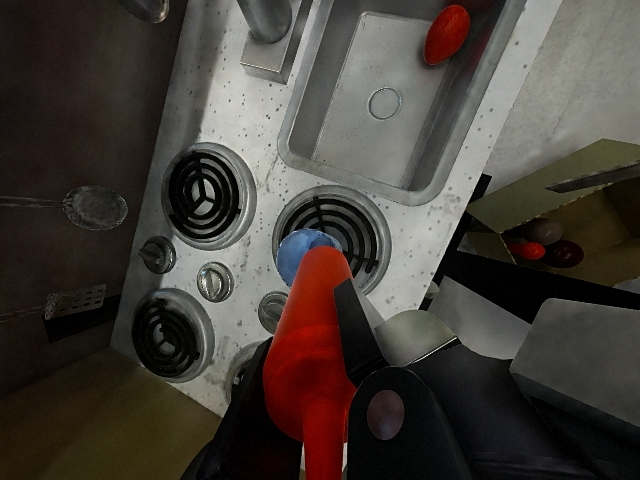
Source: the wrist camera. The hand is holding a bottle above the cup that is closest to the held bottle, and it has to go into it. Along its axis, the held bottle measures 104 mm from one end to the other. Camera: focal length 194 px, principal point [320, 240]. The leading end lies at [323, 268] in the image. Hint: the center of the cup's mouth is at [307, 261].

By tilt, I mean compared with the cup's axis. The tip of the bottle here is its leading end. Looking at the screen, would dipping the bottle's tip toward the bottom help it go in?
Yes

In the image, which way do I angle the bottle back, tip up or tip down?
Tip down

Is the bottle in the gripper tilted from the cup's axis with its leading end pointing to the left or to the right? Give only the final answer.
left

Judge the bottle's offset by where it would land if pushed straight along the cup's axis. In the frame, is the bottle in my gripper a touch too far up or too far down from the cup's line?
down
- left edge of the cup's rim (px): [277, 260]
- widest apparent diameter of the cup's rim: 63 px
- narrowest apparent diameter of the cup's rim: 60 px
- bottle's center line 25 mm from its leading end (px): [323, 285]
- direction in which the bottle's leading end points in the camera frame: [0.02, -0.23, 0.97]
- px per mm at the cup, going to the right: 1.3
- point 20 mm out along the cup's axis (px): [298, 267]
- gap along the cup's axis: 5.5 mm
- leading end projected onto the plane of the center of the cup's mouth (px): [325, 266]
